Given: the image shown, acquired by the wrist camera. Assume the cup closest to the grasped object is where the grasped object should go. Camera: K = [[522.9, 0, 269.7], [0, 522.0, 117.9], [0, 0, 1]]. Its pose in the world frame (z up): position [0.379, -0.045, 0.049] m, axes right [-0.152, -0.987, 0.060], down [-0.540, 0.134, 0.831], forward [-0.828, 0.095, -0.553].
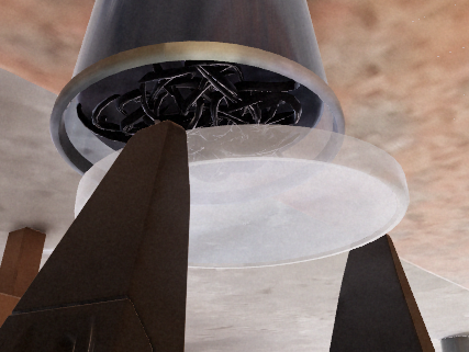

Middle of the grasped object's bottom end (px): (244, 202)
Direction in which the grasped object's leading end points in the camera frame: [-0.06, -0.86, 0.50]
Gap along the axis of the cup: 16.8 mm
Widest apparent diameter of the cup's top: 298 px
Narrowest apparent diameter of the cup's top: 153 px
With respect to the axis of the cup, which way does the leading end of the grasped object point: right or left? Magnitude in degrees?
0°
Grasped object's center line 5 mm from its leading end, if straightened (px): (245, 221)
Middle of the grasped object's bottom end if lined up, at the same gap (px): (201, 203)
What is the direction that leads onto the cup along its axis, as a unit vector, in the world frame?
[0.00, 0.00, -1.00]
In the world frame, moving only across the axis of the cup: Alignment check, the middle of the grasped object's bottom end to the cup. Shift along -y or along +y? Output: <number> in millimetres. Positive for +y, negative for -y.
+10.7
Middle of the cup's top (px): (202, 147)
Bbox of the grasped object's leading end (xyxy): [77, 124, 405, 249]
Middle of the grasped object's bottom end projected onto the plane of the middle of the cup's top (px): (242, 147)
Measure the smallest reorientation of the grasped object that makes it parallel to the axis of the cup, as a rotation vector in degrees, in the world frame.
[1, 3, 0]
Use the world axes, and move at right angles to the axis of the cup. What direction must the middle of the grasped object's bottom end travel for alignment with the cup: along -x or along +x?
+x
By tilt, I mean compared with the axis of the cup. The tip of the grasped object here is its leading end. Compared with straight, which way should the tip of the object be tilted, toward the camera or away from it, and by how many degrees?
Away from the camera, 3°
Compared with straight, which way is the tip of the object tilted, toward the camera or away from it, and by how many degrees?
Toward the camera, 3°
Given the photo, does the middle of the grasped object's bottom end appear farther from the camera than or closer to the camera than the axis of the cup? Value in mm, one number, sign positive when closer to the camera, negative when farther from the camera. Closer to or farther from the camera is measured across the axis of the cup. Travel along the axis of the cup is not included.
0.0
